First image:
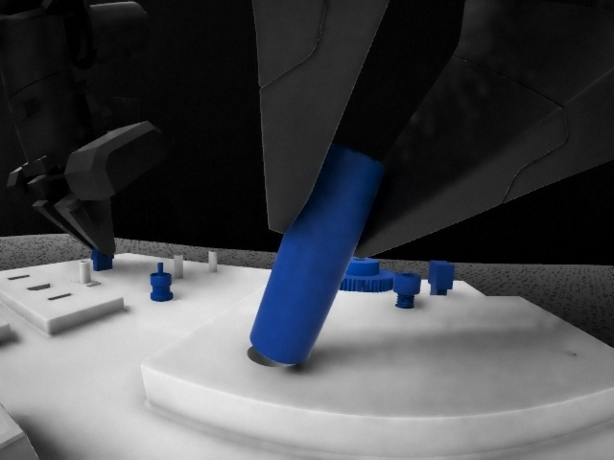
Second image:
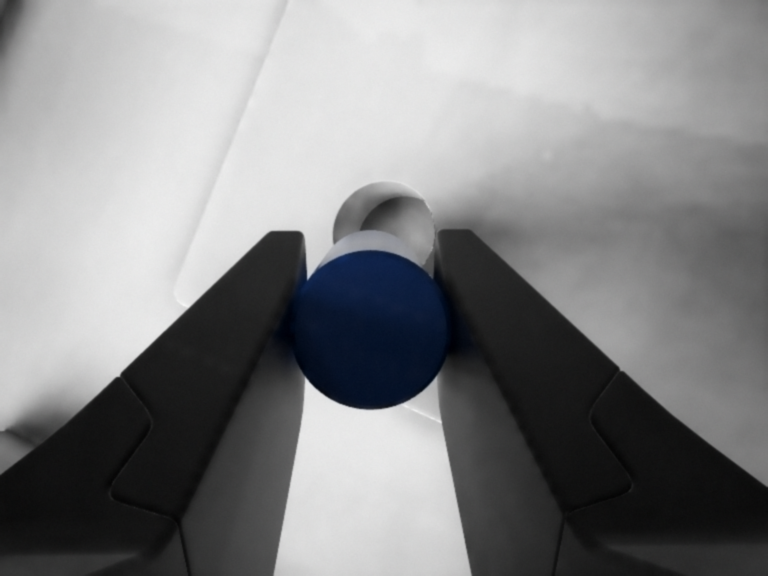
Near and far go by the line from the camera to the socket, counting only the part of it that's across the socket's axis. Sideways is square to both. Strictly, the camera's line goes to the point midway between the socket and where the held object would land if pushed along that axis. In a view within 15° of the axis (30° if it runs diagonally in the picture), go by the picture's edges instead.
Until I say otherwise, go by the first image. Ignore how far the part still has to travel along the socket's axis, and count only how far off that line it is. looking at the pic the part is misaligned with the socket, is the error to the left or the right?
to the right
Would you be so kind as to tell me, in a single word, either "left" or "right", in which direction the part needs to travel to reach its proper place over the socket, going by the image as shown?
left
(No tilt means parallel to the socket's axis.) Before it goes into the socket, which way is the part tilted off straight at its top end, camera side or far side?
Camera side
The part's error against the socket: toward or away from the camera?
Toward
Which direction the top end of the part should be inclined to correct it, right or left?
It should be inclined to the left.
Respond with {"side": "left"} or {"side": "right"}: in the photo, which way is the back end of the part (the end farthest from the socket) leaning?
{"side": "right"}
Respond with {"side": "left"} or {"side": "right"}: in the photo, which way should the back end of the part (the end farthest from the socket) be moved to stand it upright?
{"side": "left"}
